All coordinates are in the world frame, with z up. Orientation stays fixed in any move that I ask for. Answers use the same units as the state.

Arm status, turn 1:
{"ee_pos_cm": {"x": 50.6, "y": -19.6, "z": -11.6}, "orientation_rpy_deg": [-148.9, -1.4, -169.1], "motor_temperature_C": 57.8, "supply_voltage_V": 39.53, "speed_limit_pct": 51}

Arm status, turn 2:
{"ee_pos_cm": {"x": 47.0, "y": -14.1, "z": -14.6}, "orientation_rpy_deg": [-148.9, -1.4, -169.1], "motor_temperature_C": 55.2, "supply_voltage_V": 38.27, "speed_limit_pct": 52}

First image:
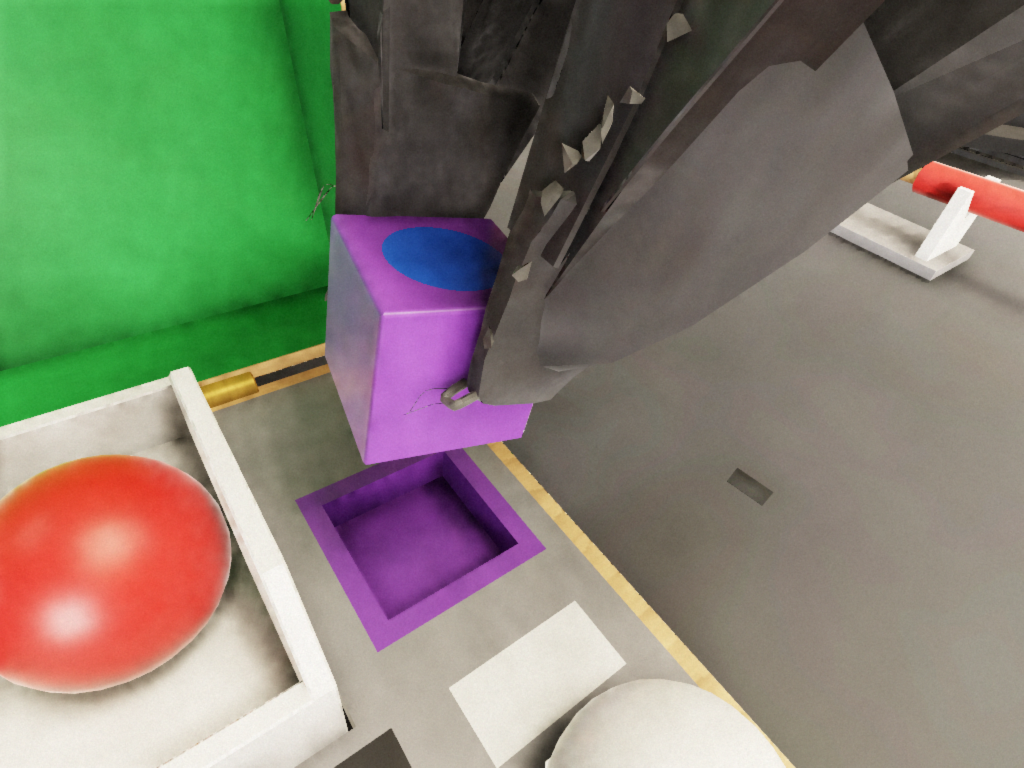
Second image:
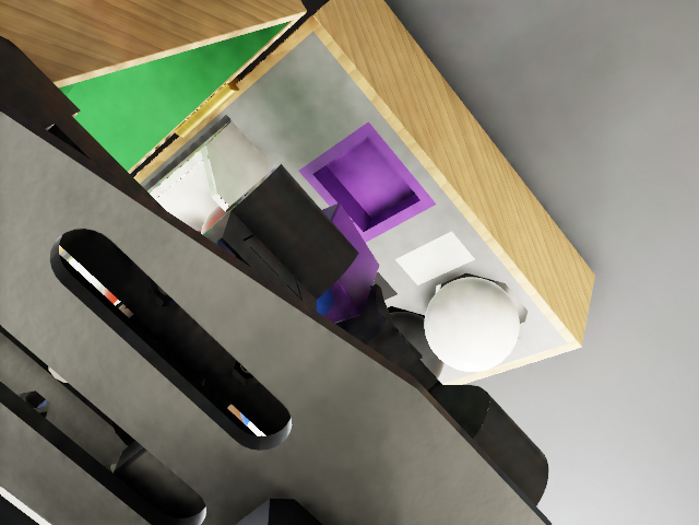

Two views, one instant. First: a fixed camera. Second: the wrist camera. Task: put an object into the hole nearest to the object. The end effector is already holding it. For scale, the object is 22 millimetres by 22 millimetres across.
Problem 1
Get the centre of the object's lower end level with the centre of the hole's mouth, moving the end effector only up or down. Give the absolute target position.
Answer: {"x": 47.0, "y": -14.1, "z": -17.7}
